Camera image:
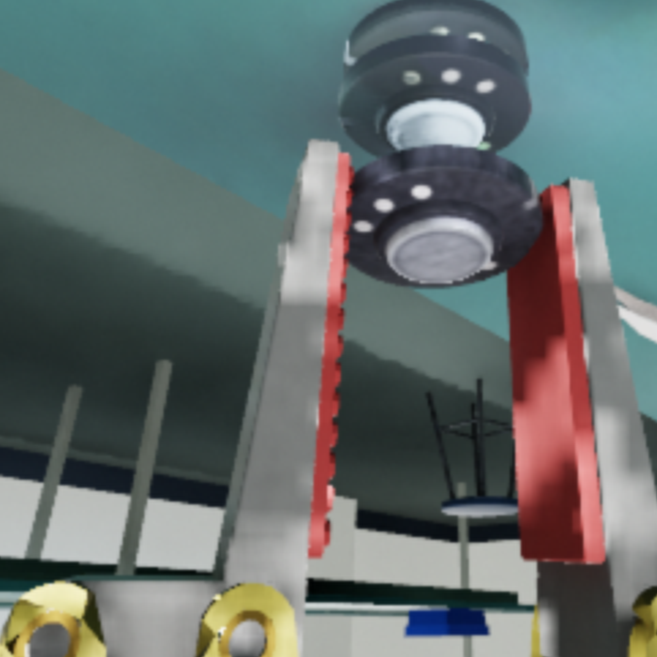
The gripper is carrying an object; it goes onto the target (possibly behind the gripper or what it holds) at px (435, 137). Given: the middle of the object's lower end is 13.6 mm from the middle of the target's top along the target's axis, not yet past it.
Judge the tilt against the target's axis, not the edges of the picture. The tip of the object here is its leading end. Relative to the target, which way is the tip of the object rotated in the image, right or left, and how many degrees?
Left, 2 degrees

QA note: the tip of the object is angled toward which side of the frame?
Left

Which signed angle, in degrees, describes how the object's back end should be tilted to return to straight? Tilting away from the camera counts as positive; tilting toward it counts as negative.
+8°

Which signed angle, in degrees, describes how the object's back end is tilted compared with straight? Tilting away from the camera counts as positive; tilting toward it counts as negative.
-8°
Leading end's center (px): [436, 210]
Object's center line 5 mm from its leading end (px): [438, 234]
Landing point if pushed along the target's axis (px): [434, 146]
